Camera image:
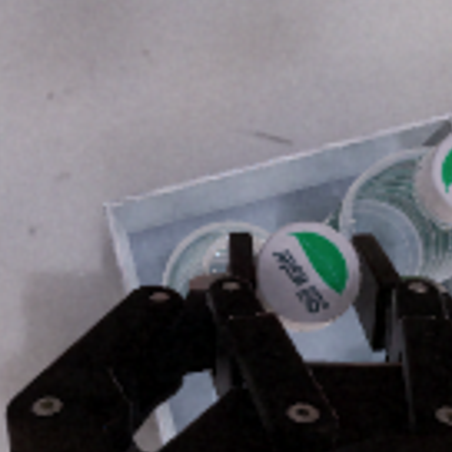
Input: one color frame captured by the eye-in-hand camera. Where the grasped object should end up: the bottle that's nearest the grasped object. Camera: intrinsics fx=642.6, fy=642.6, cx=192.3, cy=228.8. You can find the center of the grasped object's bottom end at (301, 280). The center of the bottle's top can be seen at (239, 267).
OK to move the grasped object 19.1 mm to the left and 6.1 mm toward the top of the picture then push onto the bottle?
Not yet. Tilt the grasped object's top 3° toward the bottom of the picture, pivoting on its lower end. Then make that move, and guide it straight on.
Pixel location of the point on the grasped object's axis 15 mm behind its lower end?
(308, 272)
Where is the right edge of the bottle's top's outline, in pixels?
(276, 267)
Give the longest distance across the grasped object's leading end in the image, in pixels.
104 px
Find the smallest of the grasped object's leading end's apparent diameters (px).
99 px
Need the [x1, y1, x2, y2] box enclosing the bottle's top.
[202, 231, 276, 304]
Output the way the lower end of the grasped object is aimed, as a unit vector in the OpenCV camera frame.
[0.02, 0.24, 0.97]
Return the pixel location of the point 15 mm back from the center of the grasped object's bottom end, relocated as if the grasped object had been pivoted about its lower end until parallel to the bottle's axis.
(309, 274)
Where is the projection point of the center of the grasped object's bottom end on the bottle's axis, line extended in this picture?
(241, 261)
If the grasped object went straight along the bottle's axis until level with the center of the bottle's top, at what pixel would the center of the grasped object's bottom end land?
(295, 285)
